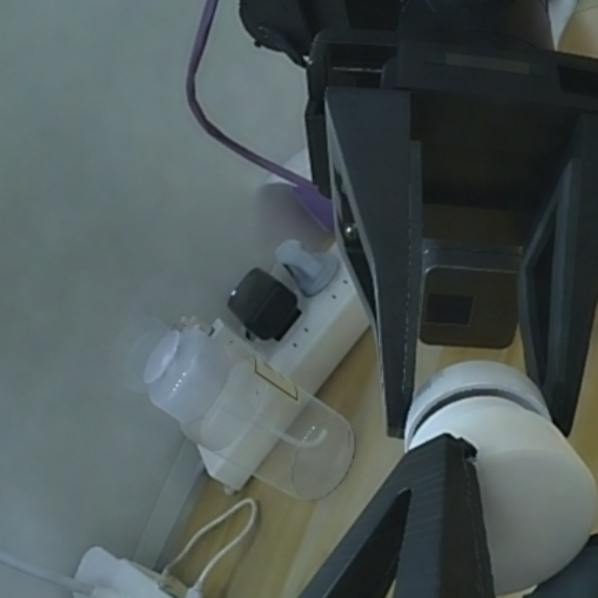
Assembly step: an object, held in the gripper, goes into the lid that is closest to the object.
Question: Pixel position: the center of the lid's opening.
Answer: (480, 448)
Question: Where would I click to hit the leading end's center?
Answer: (476, 459)
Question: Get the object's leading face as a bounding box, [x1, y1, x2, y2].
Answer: [406, 396, 542, 514]
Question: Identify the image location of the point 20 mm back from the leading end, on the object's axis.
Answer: (504, 517)
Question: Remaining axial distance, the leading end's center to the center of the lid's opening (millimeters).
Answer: 9 mm
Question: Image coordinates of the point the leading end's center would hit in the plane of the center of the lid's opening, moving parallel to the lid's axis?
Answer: (473, 435)
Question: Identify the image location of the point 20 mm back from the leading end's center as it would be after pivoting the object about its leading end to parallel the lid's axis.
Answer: (485, 526)
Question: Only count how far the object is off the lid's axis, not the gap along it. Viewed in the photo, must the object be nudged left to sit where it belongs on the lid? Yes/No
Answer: No
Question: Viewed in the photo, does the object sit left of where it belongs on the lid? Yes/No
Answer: Yes
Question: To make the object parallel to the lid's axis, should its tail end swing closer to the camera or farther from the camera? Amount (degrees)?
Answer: Farther, 3°
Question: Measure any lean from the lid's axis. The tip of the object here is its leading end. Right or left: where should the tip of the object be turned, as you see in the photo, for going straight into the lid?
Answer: right
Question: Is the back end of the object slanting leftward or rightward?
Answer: It slants rightward.
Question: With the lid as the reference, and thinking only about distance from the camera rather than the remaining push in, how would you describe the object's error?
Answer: Closer to the camera than the target
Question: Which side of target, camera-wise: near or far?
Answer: Near.
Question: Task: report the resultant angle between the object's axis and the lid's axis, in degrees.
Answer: 11°
